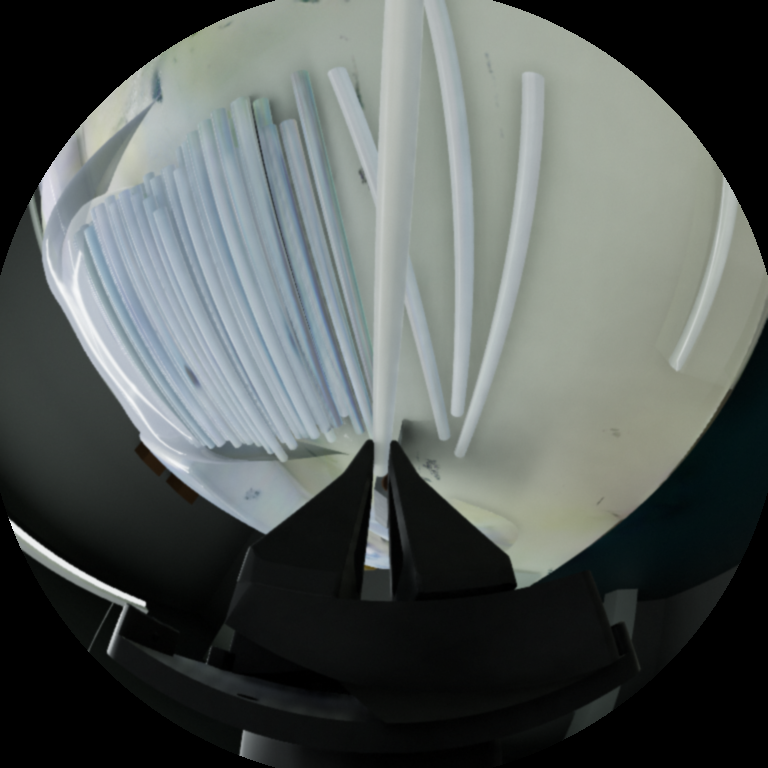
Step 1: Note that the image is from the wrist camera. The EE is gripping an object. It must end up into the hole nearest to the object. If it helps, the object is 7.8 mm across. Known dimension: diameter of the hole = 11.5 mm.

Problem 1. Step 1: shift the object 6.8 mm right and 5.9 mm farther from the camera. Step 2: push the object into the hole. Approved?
Yes. It's already straight, so go ahead.
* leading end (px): [380, 470]
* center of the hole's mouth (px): [392, 482]
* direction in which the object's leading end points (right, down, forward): [-0.04, 0.71, 0.70]
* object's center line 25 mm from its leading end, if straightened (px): [380, 441]
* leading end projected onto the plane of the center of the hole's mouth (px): [380, 491]
